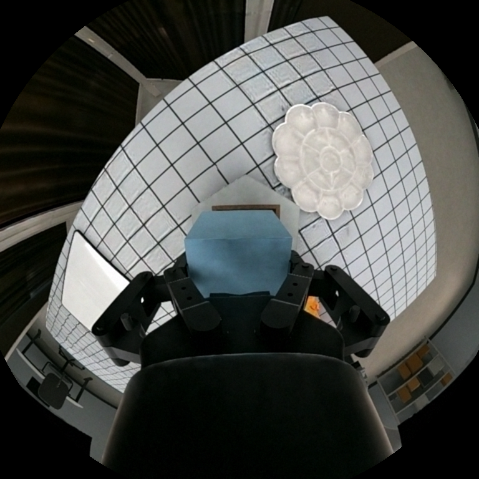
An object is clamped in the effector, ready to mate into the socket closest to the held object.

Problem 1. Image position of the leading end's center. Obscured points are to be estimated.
(237, 242)

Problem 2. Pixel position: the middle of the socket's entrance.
(246, 237)

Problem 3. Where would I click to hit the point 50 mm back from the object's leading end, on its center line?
(238, 267)

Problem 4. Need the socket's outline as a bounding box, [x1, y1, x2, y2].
[215, 208, 276, 264]

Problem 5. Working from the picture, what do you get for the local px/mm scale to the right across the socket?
0.8

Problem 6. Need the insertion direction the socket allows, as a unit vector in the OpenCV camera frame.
[-0.01, -0.33, 0.94]

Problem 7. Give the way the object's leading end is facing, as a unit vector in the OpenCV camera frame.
[-0.03, -0.40, 0.91]

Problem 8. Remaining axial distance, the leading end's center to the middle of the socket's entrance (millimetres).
Hard to tell at this size: roughly 33 to 57 mm. A closer look would settle it.

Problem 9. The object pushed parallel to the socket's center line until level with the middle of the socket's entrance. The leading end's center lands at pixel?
(237, 232)

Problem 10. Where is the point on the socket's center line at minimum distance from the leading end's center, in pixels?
(248, 248)

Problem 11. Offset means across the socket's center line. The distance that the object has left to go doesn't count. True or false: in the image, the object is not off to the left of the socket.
False

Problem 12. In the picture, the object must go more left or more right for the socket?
More right

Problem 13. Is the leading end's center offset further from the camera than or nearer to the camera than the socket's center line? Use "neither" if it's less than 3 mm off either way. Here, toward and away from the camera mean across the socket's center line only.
nearer

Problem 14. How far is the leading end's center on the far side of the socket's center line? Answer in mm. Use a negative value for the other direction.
-8.1

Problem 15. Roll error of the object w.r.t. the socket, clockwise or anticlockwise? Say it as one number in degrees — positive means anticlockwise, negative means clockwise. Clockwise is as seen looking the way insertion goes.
-1

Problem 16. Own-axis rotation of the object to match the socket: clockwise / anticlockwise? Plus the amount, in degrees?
anticlockwise, 1°

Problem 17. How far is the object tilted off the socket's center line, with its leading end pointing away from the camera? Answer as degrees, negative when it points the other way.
-4

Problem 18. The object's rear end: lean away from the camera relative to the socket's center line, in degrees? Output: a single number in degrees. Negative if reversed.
4
